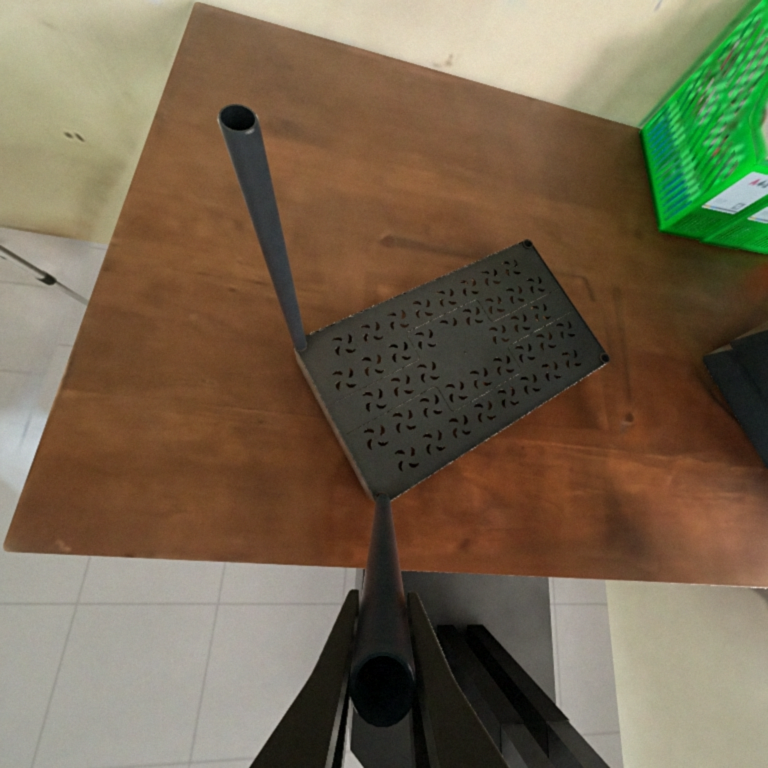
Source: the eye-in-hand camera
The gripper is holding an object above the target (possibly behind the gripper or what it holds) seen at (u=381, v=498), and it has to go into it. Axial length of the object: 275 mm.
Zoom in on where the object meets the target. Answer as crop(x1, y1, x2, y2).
crop(350, 440, 450, 540)
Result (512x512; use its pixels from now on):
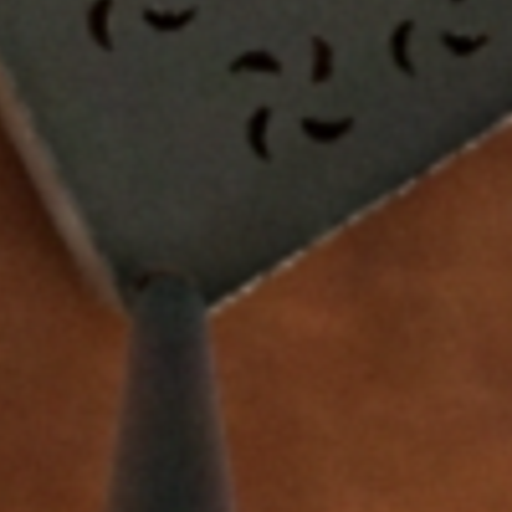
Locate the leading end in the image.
x=169, y=305
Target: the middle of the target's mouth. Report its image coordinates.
x=162, y=299
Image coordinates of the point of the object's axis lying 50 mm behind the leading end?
x=169, y=347
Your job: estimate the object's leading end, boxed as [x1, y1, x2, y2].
[140, 275, 197, 335]
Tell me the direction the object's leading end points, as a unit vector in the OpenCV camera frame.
[0.00, 0.21, 0.98]
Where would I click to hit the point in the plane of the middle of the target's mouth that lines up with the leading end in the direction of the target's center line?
x=166, y=303
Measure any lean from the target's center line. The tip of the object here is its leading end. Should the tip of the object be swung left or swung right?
It should be swung left.
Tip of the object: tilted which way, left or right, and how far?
9° to the right
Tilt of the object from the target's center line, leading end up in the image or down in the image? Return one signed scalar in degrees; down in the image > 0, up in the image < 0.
-1
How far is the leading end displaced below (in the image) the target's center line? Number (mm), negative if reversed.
1
